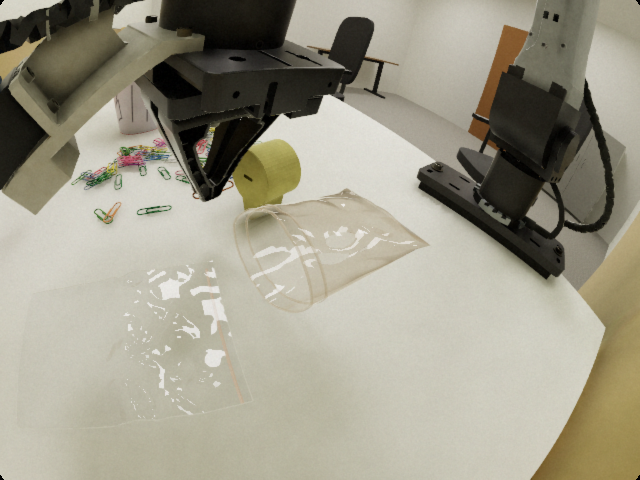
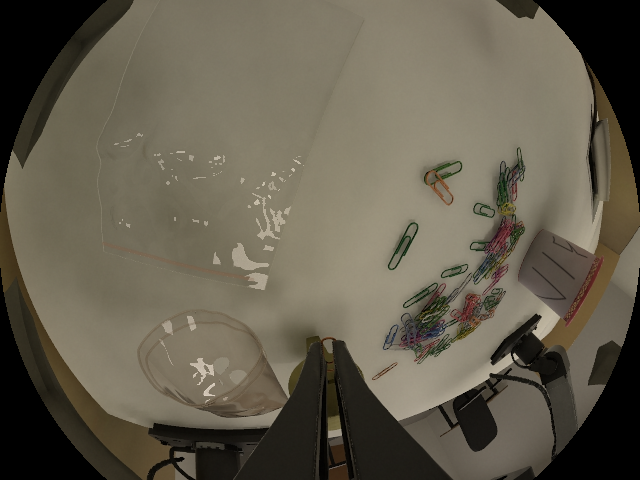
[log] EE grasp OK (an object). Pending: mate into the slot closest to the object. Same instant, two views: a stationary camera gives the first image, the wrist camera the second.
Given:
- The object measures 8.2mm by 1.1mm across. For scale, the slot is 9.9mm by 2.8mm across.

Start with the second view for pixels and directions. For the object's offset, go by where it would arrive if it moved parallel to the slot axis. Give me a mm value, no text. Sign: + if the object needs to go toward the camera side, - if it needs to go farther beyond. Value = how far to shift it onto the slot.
1.5
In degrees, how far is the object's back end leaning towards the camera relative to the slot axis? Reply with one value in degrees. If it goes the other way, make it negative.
2
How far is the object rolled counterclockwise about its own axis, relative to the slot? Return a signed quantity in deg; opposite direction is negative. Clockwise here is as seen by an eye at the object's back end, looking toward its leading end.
-11
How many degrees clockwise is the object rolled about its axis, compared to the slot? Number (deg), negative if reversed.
11
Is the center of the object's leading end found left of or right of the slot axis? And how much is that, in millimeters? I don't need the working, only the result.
3.0 mm right
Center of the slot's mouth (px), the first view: (248,178)
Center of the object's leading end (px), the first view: (232,182)
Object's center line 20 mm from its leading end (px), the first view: (208,191)
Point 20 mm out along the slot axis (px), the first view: (224,187)
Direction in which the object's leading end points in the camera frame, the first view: [0.63, -0.41, 0.66]
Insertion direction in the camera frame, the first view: [0.63, -0.44, 0.64]
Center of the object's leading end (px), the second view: (330,371)
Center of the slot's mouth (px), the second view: (326,382)
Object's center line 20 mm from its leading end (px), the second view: (328,351)
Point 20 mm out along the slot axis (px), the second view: (323,365)
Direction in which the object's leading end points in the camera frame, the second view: [0.08, 0.87, 0.48]
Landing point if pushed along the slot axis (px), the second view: (331,379)
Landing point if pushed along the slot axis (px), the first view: (245,177)
